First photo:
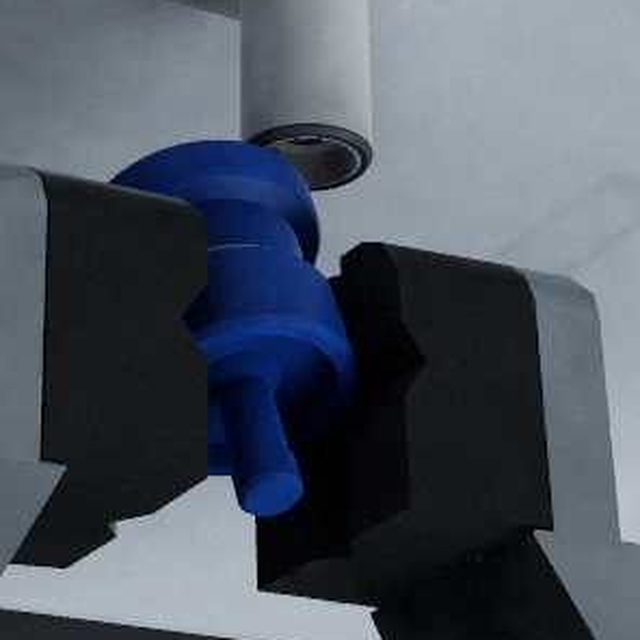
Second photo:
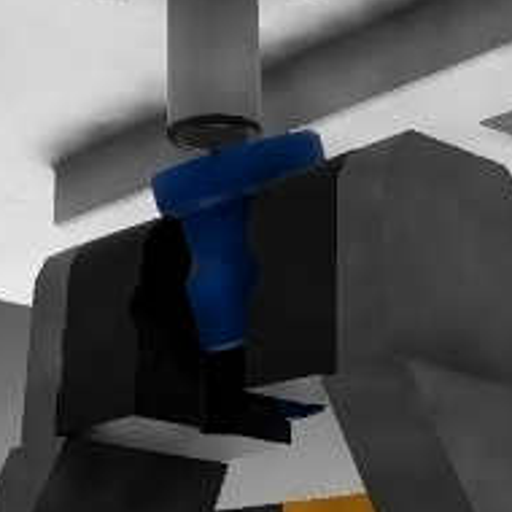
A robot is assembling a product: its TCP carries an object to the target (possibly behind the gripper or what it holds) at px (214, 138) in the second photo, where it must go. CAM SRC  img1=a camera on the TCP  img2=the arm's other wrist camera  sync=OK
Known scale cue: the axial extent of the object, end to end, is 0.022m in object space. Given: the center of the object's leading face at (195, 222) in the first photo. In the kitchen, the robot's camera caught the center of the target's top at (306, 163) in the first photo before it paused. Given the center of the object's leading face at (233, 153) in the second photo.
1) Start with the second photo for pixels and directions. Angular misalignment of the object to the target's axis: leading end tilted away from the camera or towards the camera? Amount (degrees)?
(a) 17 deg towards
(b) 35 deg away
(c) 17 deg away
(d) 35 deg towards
a
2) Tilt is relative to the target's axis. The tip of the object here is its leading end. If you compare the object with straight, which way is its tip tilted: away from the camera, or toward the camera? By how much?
Toward the camera, 17 degrees
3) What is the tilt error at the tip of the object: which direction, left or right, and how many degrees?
Left, 15°
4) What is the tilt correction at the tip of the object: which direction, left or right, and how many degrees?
Right, 15°
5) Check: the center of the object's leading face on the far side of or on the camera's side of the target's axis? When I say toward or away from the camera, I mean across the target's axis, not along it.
camera's side
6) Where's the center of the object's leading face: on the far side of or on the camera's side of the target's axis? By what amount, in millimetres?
6.7 mm to the camera's side
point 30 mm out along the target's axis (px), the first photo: (313, 632)
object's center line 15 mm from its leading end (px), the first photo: (245, 402)
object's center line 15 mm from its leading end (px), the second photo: (283, 329)
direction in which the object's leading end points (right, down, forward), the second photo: [-0.28, -0.95, 0.13]
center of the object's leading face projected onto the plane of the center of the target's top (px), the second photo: (233, 108)
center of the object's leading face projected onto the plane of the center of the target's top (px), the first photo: (196, 165)
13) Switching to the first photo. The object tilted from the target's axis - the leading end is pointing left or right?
left
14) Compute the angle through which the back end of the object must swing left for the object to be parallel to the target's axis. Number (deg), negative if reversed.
+12
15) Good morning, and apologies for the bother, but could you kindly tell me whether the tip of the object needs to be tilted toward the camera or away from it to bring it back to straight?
Toward
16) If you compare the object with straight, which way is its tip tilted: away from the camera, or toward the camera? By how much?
Away from the camera, 19 degrees
